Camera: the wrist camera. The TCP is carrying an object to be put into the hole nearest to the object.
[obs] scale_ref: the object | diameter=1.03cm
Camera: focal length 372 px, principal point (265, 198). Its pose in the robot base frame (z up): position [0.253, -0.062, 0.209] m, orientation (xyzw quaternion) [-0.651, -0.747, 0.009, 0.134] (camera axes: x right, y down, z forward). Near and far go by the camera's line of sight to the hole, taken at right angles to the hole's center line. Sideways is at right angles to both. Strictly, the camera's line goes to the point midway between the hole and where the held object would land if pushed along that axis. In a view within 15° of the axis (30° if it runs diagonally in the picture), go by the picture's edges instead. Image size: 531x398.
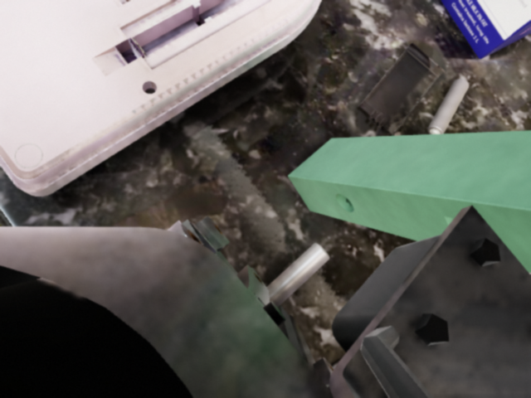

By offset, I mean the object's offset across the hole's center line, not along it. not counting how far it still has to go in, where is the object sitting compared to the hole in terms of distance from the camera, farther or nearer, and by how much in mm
farther, 9.5 mm
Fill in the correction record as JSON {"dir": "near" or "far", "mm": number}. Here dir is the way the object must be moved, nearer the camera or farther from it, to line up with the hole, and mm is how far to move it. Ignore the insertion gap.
{"dir": "near", "mm": 9.5}
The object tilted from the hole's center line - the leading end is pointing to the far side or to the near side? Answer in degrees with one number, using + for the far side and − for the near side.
-8
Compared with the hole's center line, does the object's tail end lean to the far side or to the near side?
far side
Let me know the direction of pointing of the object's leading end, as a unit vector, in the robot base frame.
[-0.75, 0.65, 0.15]
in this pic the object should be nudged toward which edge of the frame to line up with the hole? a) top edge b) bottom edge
a
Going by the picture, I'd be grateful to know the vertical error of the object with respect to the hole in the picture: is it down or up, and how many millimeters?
Down, 9.1 mm
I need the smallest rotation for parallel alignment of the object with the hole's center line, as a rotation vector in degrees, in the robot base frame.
[-6, -6, 0]
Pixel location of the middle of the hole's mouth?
(344, 203)
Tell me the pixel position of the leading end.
(323, 249)
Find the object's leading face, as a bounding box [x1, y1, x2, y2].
[315, 241, 330, 258]
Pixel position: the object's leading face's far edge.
(321, 250)
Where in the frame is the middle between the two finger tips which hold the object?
(255, 311)
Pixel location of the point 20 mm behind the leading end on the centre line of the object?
(292, 278)
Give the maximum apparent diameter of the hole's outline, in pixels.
24
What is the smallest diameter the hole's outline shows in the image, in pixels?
10
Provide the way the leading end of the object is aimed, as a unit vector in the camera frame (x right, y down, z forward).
[0.75, -0.66, 0.12]
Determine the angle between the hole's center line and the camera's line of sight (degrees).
66
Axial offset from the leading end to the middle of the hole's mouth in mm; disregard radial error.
21.0 mm
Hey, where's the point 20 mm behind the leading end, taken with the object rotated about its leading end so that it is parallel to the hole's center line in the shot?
(293, 278)
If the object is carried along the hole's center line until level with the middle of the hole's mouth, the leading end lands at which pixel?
(352, 221)
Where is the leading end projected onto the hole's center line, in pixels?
(313, 231)
